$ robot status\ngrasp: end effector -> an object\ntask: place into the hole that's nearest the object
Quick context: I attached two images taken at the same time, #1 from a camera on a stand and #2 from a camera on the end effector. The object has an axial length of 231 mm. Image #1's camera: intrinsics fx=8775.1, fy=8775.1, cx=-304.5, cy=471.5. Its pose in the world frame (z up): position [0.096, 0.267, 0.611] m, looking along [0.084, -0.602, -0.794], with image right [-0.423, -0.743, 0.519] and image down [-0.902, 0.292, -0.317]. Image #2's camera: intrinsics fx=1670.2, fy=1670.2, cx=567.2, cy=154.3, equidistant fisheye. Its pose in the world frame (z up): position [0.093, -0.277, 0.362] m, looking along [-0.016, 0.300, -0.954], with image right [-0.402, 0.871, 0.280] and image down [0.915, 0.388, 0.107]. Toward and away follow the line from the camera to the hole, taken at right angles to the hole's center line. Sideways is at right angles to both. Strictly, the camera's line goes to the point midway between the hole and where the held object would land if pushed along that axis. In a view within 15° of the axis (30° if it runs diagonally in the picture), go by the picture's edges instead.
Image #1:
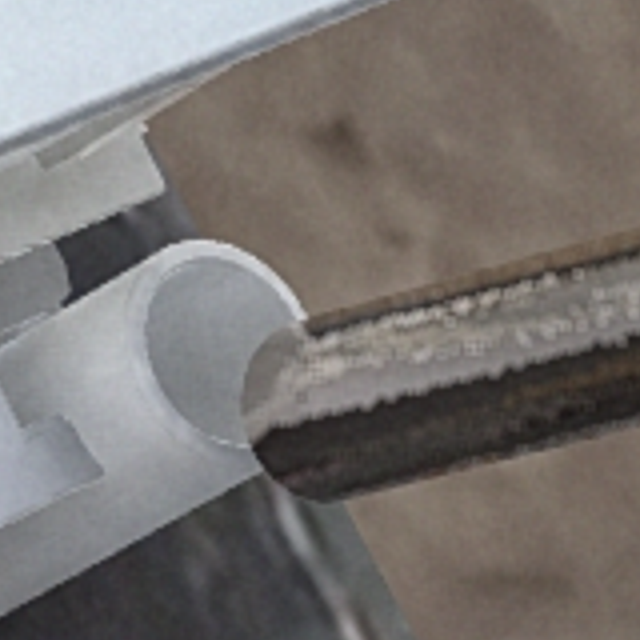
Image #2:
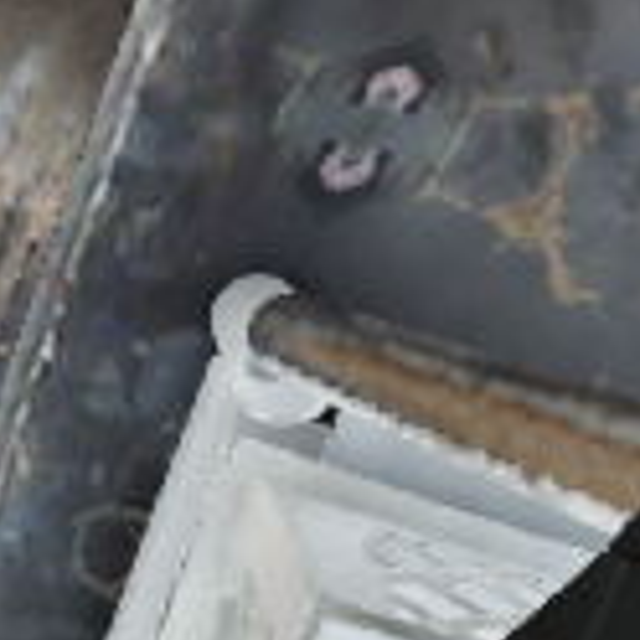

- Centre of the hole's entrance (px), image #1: x=227, y=351
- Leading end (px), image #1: x=319, y=410
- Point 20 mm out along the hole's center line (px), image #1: x=365, y=271
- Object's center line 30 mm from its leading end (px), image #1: x=521, y=357
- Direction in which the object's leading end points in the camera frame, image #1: [-0.48, 0.14, 0.86]
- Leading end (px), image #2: x=287, y=335
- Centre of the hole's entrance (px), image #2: x=285, y=375
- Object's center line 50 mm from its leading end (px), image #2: x=376, y=370
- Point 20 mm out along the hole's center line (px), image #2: x=298, y=401
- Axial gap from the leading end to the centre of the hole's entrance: 3.4 mm
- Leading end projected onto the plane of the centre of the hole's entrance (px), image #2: x=284, y=331
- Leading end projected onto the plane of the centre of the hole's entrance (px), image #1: x=296, y=423
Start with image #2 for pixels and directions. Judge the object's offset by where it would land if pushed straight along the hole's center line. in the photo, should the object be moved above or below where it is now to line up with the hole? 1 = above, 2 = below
2
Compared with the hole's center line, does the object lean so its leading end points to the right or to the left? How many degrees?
Left, 10°
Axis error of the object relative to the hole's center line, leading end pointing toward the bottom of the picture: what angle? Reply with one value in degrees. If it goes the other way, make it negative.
5
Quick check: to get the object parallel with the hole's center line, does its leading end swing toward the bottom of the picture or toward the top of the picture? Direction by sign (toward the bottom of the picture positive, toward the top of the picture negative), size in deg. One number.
-5
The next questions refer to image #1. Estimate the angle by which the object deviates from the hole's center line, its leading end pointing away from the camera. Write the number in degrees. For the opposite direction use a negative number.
8
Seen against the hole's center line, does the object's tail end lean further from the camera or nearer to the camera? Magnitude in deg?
Nearer, 8°
